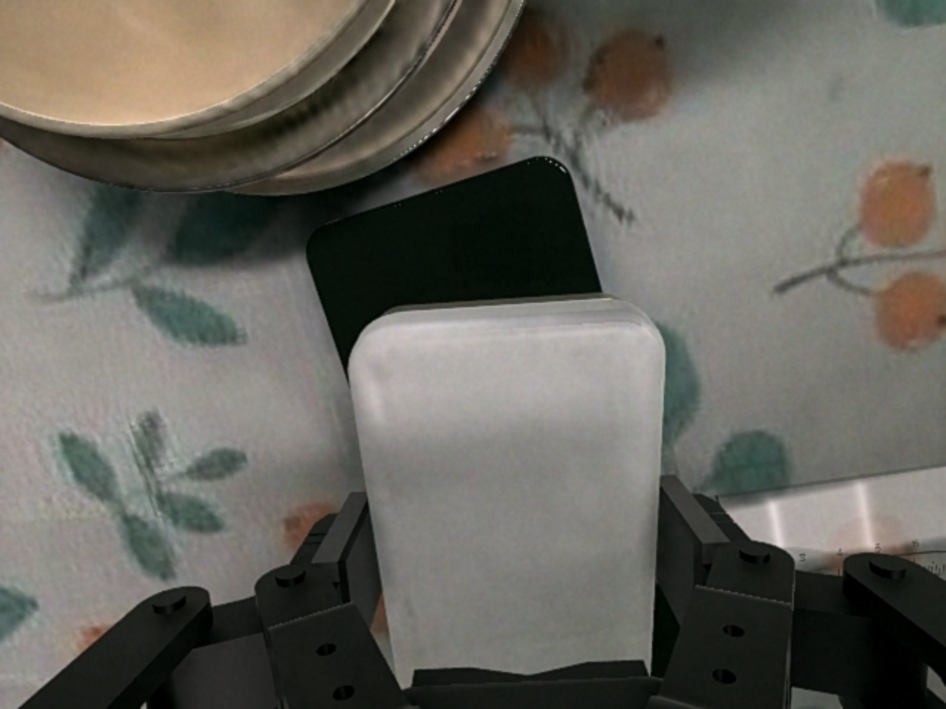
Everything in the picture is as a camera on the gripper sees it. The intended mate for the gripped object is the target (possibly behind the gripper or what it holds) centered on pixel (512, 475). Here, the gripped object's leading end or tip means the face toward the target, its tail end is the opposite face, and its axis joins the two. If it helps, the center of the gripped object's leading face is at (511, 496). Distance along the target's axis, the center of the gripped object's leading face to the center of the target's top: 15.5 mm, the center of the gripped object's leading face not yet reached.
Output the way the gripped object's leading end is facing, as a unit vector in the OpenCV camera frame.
[0.01, -0.37, 0.93]

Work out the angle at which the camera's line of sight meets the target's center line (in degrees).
22°

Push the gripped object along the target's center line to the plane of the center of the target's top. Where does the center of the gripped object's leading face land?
(513, 473)

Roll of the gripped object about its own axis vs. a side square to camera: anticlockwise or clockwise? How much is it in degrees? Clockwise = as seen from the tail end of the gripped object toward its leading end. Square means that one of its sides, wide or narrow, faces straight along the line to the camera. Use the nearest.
clockwise, 1°

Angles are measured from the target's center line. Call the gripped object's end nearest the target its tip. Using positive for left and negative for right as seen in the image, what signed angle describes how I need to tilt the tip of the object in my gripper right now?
-5°

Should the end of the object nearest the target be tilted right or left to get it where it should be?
right

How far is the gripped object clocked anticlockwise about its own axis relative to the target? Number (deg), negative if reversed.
-13

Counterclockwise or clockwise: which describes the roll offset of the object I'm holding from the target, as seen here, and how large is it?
Clockwise, 13°.

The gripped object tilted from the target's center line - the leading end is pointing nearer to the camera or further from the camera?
nearer

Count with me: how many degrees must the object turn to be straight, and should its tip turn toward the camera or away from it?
11 degrees, away from the camera.
